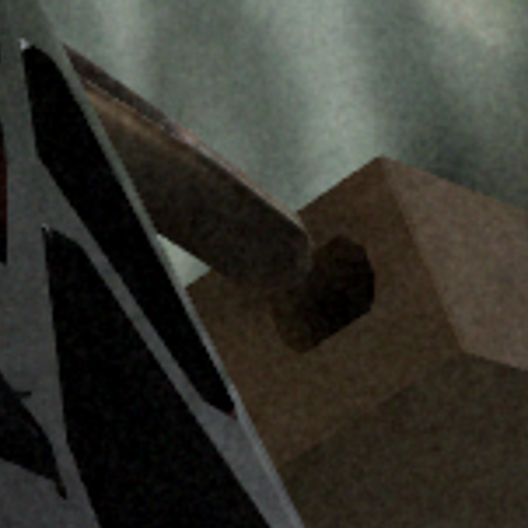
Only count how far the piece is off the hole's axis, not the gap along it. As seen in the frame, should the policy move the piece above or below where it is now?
Below
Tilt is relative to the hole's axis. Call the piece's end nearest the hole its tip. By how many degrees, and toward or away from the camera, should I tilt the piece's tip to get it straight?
9 degrees, away from the camera.
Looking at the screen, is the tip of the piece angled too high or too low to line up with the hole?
Too low
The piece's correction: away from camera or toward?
Toward the camera.
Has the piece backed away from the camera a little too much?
Yes
